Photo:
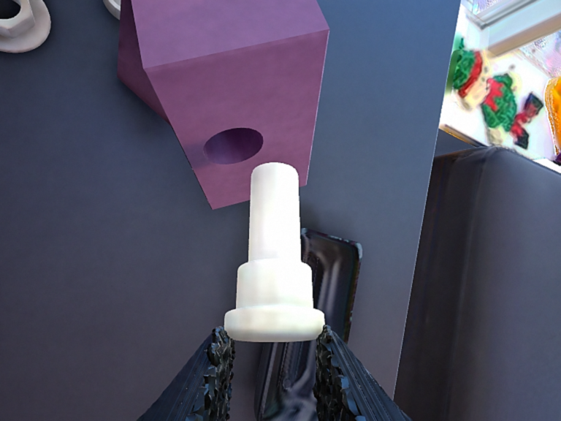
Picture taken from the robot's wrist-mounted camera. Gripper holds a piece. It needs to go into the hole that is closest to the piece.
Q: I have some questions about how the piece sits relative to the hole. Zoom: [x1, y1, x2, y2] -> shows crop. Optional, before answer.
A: [90, 30, 430, 370]
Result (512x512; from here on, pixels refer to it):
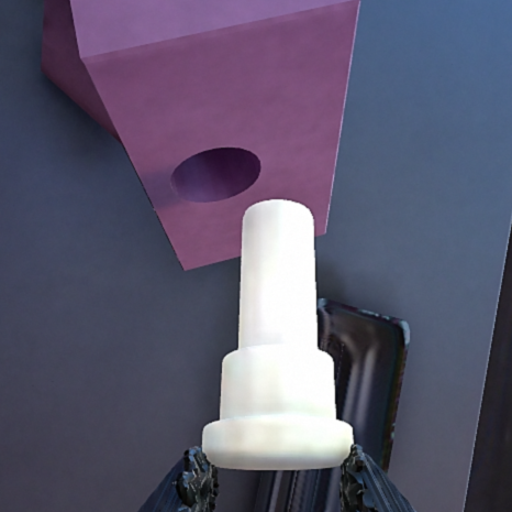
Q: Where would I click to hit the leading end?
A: (277, 216)
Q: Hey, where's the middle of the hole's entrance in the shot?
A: (216, 176)
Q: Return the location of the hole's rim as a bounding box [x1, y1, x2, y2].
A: [170, 147, 261, 202]
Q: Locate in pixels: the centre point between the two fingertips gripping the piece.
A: (275, 474)
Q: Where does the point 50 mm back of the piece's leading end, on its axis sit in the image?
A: (277, 461)
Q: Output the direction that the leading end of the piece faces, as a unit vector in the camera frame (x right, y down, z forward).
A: [-0.01, -0.90, 0.43]
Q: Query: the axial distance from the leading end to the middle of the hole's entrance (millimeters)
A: 15 mm
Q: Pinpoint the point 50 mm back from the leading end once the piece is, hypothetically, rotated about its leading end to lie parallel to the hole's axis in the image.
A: (352, 450)
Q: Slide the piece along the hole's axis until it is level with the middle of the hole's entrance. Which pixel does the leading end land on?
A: (260, 160)
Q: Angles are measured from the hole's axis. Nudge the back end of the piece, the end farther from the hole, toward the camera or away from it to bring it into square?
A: Away from it
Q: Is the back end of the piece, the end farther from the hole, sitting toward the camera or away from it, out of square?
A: Toward the camera
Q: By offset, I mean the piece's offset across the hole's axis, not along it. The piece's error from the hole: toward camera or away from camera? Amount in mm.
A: Toward camera, 1 mm.
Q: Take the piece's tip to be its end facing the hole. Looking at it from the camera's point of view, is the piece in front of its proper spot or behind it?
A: front
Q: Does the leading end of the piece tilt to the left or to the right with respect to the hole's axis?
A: Right
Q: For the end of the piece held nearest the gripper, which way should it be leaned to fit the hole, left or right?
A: right
